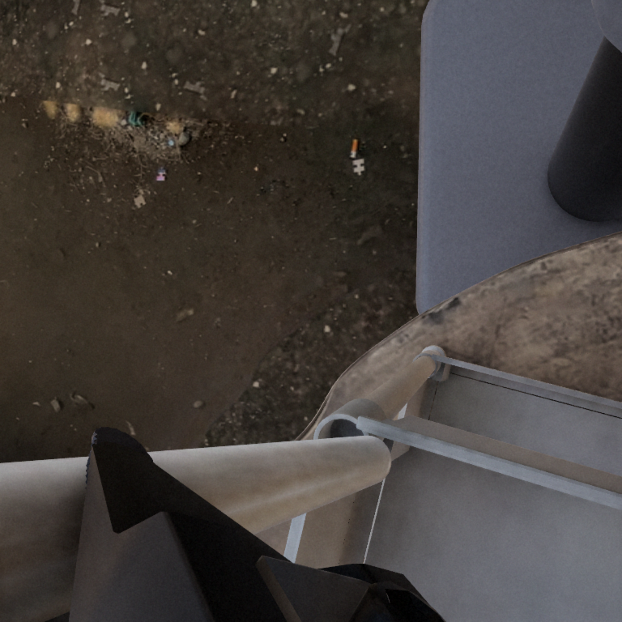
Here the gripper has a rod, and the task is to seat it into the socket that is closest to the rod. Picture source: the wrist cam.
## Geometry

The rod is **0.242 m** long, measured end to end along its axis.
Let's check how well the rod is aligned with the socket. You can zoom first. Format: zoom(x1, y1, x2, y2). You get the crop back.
zoom(230, 330, 440, 540)
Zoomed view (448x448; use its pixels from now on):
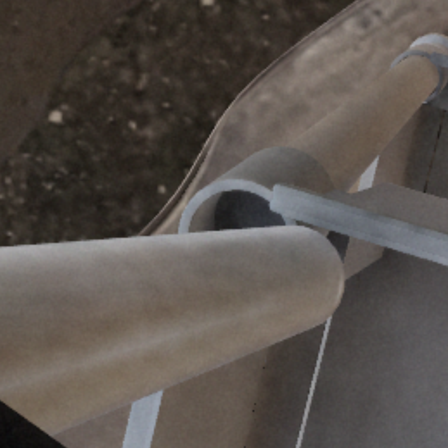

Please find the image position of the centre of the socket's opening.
(238, 242)

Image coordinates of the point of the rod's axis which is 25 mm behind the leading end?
(244, 289)

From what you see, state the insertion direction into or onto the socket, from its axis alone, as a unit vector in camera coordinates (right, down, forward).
[0.29, -0.01, 0.96]

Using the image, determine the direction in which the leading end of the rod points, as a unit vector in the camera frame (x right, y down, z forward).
[0.33, 0.18, 0.93]

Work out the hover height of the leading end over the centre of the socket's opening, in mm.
2.8

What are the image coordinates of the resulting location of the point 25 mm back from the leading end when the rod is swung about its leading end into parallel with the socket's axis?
(254, 329)

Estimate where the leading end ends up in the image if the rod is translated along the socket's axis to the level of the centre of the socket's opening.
(299, 272)

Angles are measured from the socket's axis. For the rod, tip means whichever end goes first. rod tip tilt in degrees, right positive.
3

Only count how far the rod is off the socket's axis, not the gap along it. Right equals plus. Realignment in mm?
-8.8 mm

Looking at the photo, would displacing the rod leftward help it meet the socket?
Yes

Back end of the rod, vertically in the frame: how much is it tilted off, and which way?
11°, up

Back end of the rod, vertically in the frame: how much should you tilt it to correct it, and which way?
11°, down

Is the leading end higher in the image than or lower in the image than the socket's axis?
lower
